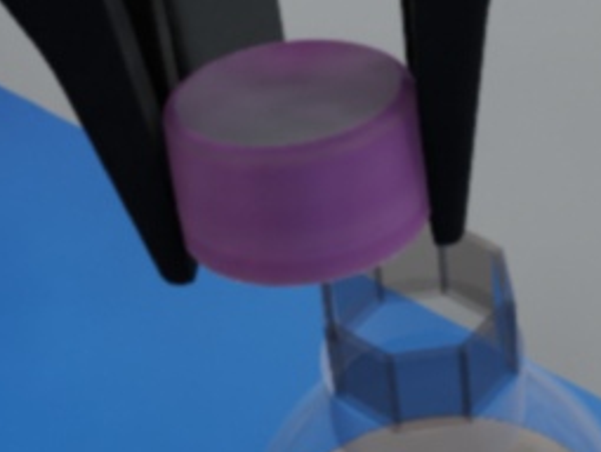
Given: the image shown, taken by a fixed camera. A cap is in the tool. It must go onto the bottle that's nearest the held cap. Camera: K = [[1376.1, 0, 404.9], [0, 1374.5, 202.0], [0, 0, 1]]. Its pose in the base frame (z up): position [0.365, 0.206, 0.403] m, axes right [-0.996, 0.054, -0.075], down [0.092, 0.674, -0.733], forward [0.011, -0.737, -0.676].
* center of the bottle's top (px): (415, 286)
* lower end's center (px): (307, 215)
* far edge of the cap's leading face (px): (302, 154)
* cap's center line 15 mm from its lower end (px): (290, 105)
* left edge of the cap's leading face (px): (182, 231)
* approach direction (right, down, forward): [0.08, 0.73, 0.68]
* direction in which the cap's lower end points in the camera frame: [0.09, 0.85, 0.52]
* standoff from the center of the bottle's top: 8.6 mm
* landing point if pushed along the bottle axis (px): (315, 265)
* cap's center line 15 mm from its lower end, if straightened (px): (290, 119)

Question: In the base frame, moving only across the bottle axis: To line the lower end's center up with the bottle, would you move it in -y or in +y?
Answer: +y

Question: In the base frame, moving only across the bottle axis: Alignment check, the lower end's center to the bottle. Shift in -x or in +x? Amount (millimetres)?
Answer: -x, 12.2 mm

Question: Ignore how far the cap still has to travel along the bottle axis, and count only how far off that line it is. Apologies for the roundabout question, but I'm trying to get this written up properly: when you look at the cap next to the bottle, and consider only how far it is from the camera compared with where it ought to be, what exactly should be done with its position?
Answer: Move it closer to the camera

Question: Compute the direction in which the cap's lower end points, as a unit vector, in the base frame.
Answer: [0.00, 0.19, -0.98]

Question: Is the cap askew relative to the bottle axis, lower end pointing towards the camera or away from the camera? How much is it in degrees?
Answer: towards, 11°

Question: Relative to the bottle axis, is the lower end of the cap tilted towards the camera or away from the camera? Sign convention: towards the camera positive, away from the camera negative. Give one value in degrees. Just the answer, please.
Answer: 11

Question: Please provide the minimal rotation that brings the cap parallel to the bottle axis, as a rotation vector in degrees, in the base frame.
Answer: [-11, 0, 0]

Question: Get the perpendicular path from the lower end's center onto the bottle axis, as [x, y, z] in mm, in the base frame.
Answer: [-12.2, 5.2, 0.0]
